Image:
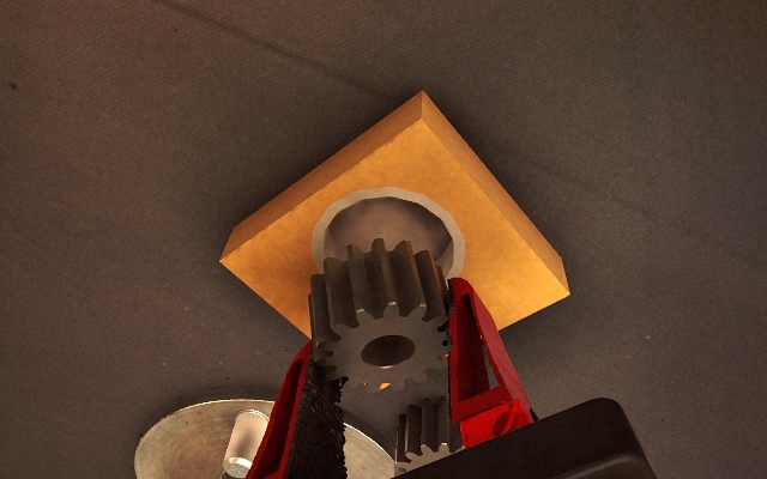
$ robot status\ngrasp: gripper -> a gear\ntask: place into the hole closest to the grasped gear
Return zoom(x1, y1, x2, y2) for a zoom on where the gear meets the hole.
zoom(240, 120, 520, 400)
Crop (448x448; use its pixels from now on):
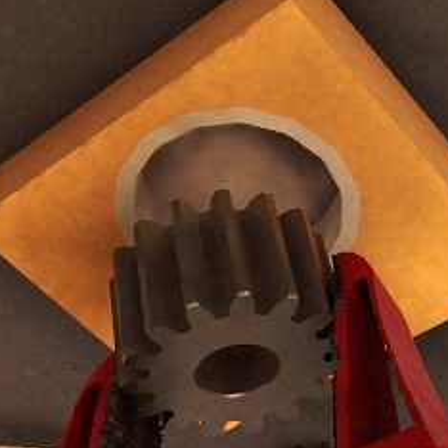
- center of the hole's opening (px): (236, 212)
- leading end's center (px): (217, 266)
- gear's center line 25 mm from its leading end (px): (237, 370)
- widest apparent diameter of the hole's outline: 211 px
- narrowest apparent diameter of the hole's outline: 167 px
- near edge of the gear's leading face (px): (229, 187)
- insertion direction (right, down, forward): [0.07, -0.59, 0.80]
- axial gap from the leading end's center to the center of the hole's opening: 17 mm
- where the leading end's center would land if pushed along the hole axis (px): (224, 214)
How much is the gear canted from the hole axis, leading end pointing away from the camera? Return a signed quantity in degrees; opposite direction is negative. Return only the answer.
-7
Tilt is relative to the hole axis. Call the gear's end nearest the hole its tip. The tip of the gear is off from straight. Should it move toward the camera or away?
away
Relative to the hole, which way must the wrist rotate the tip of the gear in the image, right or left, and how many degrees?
Right, 13 degrees
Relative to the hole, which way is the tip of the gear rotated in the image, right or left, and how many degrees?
Left, 13 degrees
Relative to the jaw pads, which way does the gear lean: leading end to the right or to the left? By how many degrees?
0 deg
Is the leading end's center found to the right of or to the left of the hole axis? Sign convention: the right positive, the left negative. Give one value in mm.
-3
